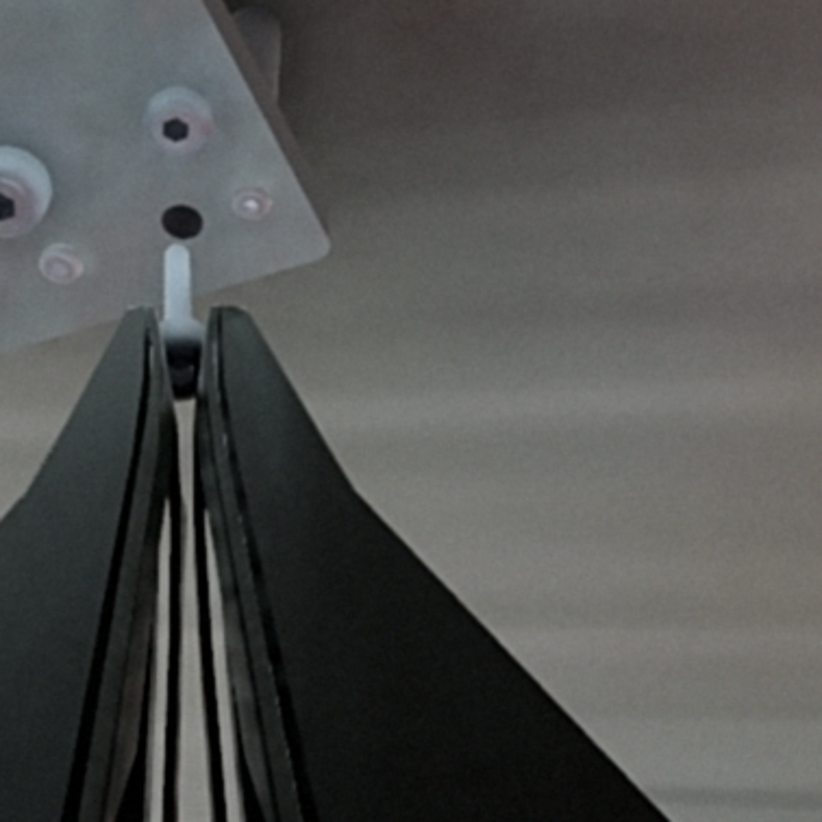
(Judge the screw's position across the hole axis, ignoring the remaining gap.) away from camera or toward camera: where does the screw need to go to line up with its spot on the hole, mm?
away from camera, 2.8 mm
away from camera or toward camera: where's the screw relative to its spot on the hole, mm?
toward camera, 2.8 mm
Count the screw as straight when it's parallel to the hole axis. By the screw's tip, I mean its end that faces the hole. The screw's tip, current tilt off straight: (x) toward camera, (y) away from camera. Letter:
y
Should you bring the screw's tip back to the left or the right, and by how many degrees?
The right, 6°
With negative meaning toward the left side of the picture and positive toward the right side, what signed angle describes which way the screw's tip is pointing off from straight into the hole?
-6°
